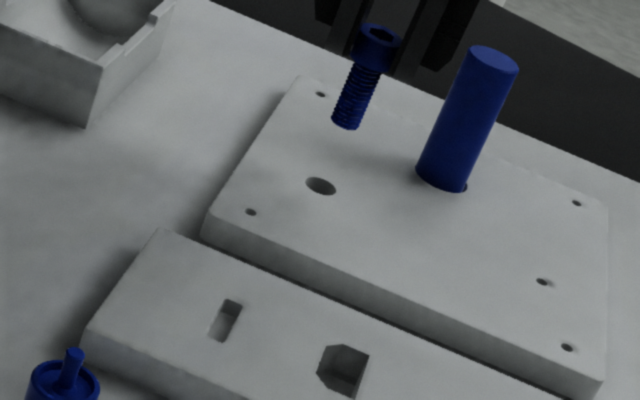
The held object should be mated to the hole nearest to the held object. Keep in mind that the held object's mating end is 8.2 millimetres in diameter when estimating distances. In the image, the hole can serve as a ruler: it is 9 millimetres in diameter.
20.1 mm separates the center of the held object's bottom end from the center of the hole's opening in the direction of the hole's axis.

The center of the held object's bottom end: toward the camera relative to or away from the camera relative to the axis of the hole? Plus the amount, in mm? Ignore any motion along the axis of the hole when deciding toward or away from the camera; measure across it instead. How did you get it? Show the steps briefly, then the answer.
Leading end at [344, 123], hole at [320, 185]
Gap along the axis ≈ 20.1 mm
Pushed straight in, it lands at [319, 182]
Its miss has a component of 2.4 px away from the camera
Scale that way ≈ 1.6 px/mm
Offset = 2.4 / 1.6 = 1.5 mm
Answer: 1.5 mm away

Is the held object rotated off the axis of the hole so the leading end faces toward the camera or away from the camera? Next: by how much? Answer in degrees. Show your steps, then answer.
If it were straight, the held object would be seen about 66° from end-on
It's seen about 64° from end-on
Its upper end leans 66 - 64 = 2° toward the camera, so its leading end points away from the camera
Answer: 2 deg away

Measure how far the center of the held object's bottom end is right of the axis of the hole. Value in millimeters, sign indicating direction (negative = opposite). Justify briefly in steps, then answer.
Leading end at [344, 123], hole at [320, 185]
Gap along the axis ≈ 20.1 mm
Pushed straight in, it lands at [319, 182]
Its miss has a component of 1.8 px left
Scale that way ≈ 3.53 px/mm
Offset = 1.8 / 3.53 = 0.5 mm
Answer: -0.5
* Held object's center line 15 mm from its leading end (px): [363, 76]
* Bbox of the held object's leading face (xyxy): [330, 114, 358, 131]
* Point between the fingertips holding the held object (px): [382, 31]
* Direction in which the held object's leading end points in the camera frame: [-0.34, 0.80, 0.49]
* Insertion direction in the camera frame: [-0.34, 0.82, 0.46]
